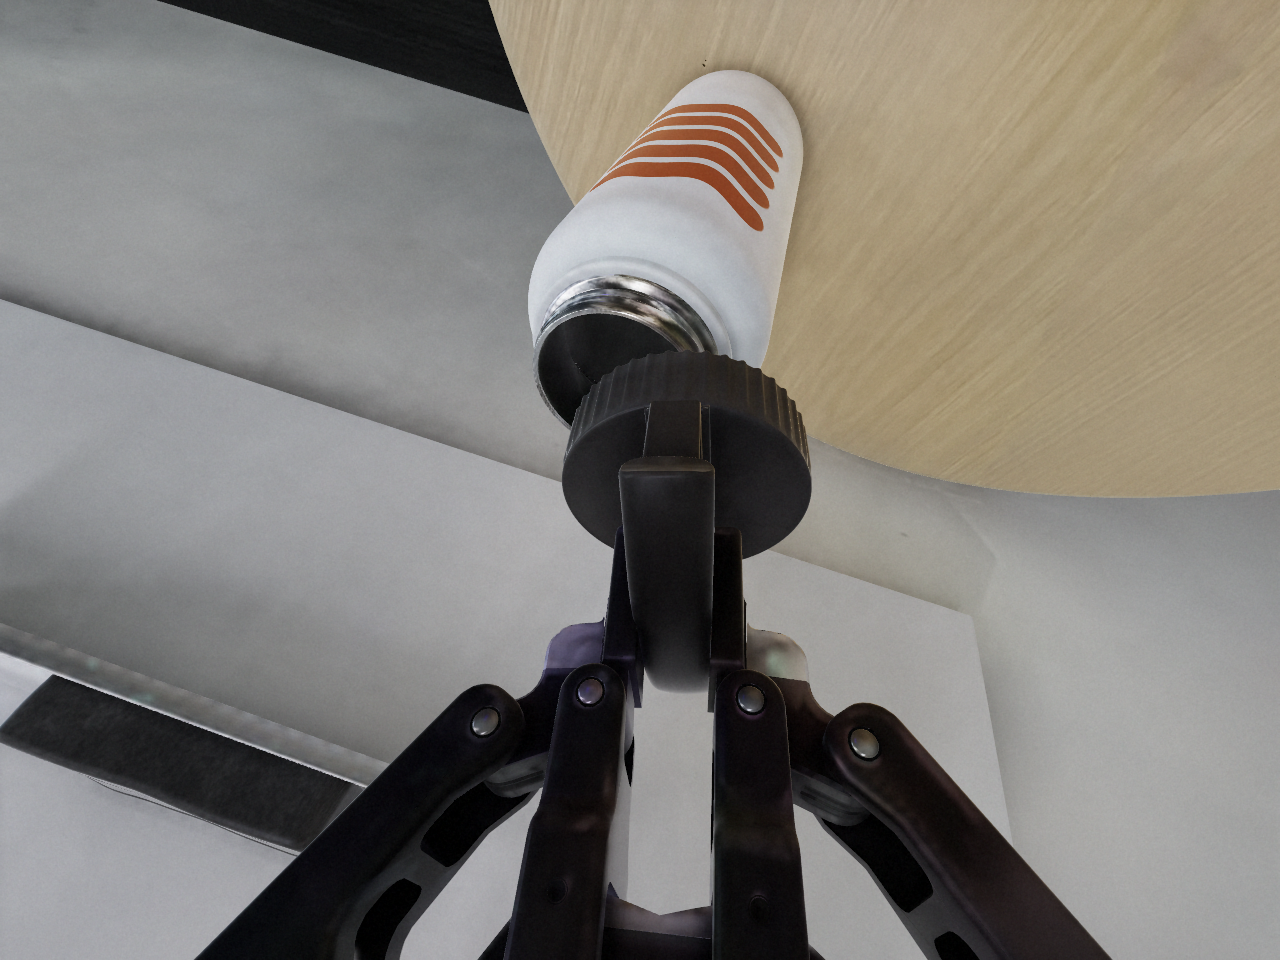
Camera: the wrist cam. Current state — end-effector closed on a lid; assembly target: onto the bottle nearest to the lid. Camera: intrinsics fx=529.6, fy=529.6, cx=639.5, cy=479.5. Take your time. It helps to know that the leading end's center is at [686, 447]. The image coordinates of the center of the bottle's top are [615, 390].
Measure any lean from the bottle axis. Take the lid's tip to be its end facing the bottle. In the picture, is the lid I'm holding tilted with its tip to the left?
Yes

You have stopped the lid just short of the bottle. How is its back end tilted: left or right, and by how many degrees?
Right, 9°
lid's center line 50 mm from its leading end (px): [678, 594]
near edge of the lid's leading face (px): [730, 354]
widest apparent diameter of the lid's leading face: 232 px
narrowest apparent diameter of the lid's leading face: 170 px
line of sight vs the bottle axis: 42 degrees
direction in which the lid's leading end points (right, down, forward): [0.09, -0.74, 0.67]
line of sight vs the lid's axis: 44 degrees
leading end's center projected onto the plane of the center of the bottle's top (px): [696, 412]
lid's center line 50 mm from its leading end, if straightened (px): [643, 588]
